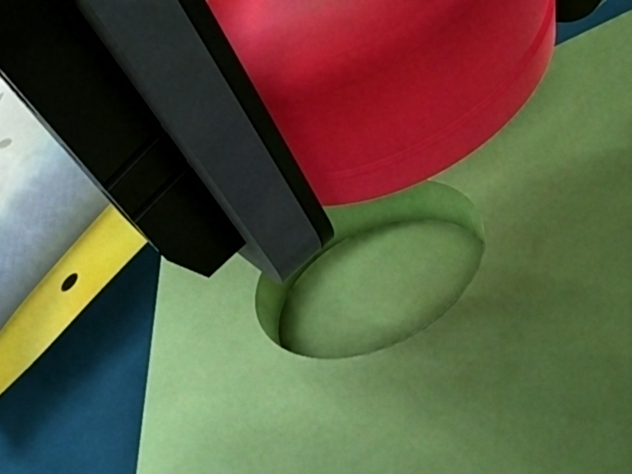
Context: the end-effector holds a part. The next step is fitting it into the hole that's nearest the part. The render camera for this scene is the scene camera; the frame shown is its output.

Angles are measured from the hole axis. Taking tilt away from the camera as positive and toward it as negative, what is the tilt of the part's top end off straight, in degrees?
-6.3°
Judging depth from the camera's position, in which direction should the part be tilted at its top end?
Away from the camera's position
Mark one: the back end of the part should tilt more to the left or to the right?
left
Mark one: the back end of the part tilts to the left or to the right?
right
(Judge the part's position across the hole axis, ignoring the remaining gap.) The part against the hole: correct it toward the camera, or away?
away
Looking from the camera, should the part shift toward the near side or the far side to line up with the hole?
Far side
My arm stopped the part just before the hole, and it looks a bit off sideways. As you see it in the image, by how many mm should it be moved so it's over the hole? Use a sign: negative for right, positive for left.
+10 mm
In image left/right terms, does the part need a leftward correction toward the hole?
Yes
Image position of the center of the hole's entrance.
(356, 265)
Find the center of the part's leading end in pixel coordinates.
(375, 90)
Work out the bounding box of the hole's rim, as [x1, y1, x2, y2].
[255, 179, 484, 358]
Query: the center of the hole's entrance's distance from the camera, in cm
9.5 cm
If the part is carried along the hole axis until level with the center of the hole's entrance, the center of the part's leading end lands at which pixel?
(438, 247)
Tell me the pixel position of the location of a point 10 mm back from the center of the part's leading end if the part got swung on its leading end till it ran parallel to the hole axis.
(341, 5)
